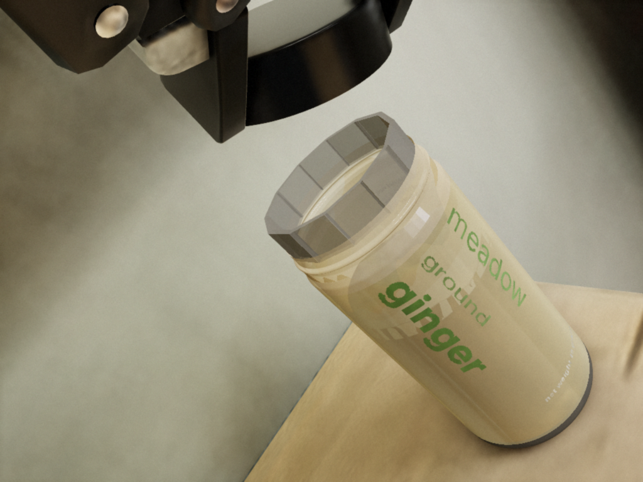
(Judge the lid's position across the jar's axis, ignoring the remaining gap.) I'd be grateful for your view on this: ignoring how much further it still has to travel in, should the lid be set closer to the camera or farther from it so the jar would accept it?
closer

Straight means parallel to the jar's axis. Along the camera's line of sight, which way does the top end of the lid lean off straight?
Toward the camera

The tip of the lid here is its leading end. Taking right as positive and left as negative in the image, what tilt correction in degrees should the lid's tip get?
19°

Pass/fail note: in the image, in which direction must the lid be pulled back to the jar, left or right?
Left
